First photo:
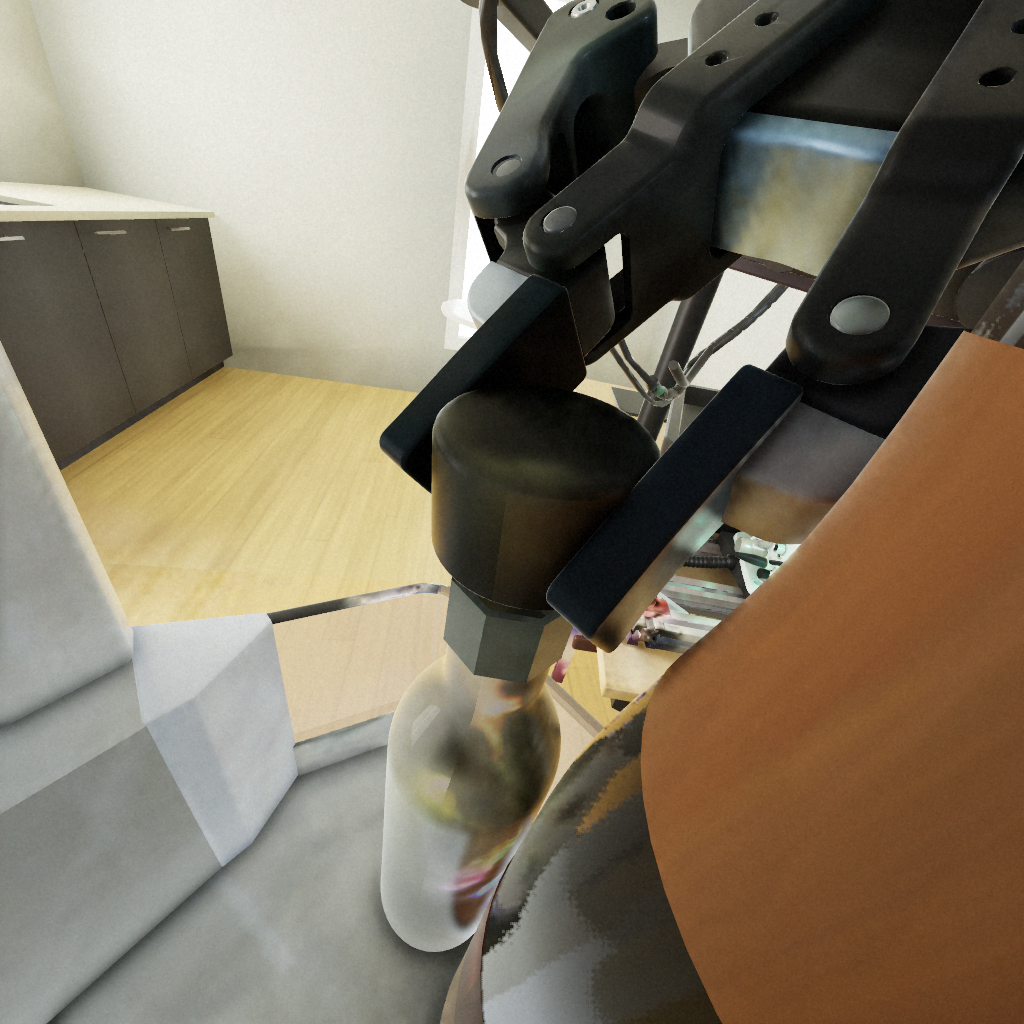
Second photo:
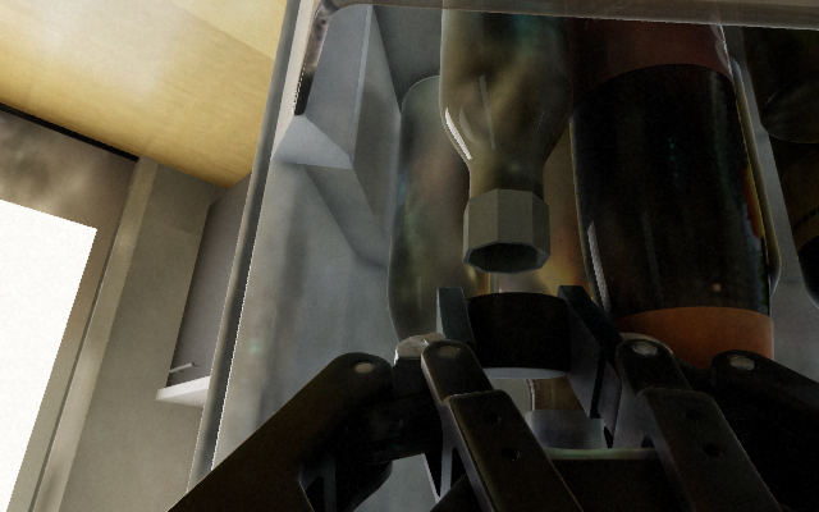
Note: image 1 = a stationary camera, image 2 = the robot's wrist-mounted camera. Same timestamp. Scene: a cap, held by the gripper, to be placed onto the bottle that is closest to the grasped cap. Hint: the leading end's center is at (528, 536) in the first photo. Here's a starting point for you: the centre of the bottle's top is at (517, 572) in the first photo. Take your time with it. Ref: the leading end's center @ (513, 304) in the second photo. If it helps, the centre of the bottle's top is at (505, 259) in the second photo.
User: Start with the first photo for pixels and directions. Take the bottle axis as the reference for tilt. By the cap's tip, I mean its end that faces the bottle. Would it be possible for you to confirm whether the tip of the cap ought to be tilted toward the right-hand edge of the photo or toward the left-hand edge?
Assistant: It ought to be tilted toward the left-hand edge.

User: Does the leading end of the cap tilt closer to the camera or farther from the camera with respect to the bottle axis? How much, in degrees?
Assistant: 5 degrees farther

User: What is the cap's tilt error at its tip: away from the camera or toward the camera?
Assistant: The tip is off by 5° away from the camera.

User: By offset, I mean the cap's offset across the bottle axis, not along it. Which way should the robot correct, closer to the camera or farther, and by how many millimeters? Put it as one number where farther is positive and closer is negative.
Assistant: +5 mm

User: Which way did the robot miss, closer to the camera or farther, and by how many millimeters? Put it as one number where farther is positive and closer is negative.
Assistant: -5 mm
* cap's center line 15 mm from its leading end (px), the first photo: (544, 458)
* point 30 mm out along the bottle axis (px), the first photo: (555, 424)
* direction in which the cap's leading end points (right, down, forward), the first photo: [-0.13, 0.77, 0.63]
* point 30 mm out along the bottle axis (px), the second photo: (506, 361)
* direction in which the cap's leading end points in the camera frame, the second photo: [0.03, -0.95, 0.30]
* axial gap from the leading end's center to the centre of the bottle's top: 1.2 cm
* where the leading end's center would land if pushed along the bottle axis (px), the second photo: (513, 264)
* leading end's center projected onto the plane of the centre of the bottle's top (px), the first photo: (514, 590)
